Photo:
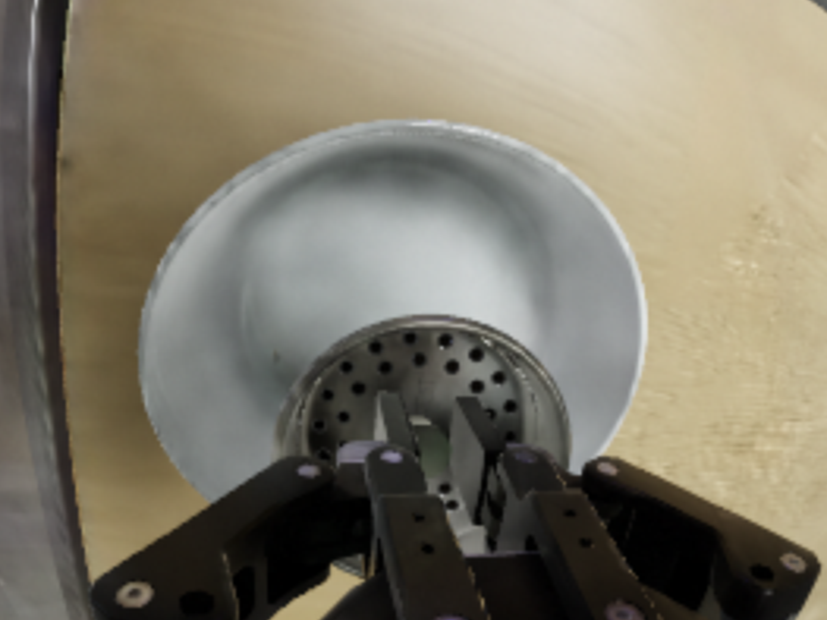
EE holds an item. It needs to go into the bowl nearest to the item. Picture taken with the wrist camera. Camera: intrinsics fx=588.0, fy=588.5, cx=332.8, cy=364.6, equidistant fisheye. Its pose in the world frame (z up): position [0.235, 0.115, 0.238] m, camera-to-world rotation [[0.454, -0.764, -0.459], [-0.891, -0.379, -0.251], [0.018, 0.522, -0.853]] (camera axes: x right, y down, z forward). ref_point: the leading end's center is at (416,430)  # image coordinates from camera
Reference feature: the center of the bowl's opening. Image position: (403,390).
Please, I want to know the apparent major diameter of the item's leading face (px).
217 px

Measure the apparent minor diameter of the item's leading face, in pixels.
196 px

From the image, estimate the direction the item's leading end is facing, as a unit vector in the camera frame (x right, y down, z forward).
[0.04, -0.33, 0.94]

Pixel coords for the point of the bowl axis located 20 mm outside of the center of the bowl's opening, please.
(411,426)

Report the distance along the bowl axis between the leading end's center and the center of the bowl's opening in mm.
26 mm

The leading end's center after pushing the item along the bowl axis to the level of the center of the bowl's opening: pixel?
(406,382)

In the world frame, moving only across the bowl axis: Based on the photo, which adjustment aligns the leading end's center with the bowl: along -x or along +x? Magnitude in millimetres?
-x, 3 mm

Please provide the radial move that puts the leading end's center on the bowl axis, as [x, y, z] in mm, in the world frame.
[-2.9, -0.8, 0.0]

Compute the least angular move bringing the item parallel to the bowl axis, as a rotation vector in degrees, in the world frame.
[9, -10, 0]

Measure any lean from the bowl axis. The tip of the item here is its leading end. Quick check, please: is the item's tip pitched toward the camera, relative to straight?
No

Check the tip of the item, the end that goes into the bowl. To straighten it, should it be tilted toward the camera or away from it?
Toward the camera

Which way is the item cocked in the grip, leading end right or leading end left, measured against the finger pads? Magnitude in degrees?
right, 2.8°

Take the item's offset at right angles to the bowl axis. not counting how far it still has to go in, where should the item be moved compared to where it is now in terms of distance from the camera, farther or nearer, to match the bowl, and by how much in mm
farther, 3 mm

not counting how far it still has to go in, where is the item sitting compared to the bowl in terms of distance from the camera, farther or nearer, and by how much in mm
nearer, 3 mm
